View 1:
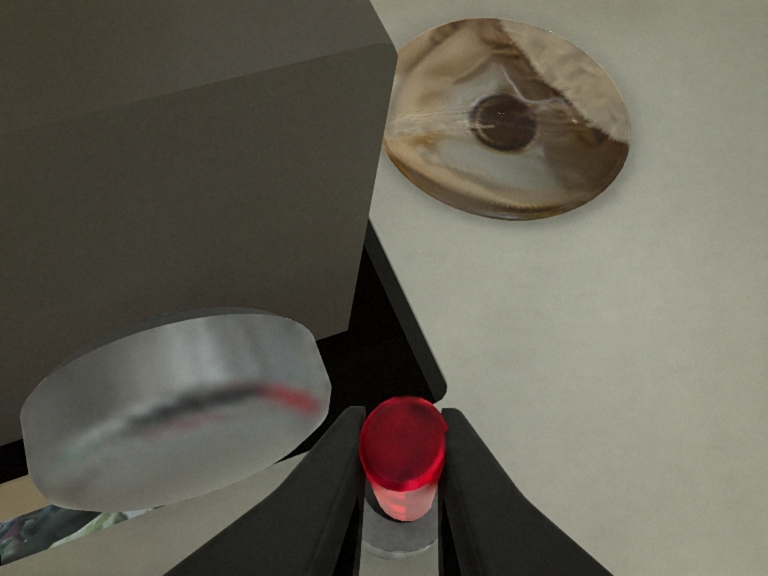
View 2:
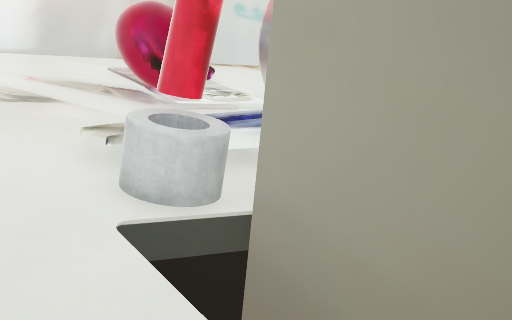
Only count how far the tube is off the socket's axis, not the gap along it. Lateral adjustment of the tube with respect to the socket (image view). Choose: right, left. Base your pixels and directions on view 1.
Left
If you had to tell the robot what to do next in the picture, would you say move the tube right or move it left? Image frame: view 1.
I'd say move it left.
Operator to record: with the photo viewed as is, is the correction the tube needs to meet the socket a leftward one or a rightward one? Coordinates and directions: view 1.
Leftward
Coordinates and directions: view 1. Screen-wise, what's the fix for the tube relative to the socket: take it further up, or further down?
Take it further up on the screen.
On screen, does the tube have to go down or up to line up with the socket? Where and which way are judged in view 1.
Up
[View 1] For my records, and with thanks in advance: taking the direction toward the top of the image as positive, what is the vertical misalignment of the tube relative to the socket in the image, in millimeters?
-3.0 mm
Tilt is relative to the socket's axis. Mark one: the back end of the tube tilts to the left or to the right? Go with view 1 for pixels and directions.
left
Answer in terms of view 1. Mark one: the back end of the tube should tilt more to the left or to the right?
right
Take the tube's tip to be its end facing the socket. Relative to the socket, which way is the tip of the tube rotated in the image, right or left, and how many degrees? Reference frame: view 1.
Right, 8 degrees
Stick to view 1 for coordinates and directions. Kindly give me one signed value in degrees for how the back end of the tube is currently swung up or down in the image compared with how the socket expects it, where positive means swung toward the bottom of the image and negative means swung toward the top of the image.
+3°
